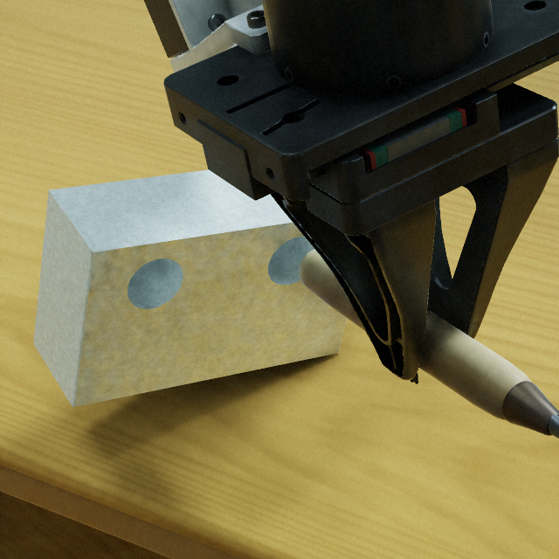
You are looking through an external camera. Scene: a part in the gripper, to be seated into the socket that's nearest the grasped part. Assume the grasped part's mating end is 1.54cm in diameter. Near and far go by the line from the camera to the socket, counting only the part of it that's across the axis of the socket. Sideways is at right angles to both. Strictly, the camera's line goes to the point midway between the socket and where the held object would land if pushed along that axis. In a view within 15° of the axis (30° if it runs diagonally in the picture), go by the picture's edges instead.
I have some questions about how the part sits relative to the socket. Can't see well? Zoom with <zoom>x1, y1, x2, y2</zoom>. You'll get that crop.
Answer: <zoom>230, 170, 370, 310</zoom>
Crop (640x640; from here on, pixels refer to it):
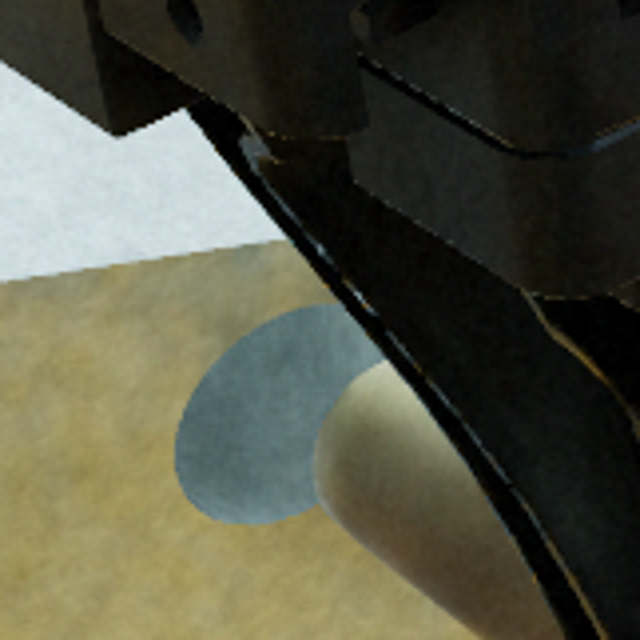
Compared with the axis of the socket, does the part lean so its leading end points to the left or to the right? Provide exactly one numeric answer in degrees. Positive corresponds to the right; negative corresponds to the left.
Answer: -10
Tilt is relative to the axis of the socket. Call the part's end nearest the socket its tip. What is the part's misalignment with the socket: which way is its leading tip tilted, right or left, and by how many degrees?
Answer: Left, 10 degrees
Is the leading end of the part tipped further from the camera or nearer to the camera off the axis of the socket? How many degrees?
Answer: further, 7°
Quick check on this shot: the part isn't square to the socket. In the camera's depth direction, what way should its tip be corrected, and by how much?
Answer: Toward the camera, 7°
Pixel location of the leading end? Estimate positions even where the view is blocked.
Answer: [376, 435]
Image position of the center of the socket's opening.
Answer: [290, 415]
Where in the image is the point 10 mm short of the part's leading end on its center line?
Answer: [456, 488]
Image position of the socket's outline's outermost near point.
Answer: [229, 346]
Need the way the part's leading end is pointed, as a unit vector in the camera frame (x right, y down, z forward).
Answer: [-0.54, -0.38, 0.75]
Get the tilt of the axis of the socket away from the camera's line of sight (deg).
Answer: 47°
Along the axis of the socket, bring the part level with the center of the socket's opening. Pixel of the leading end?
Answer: [340, 394]
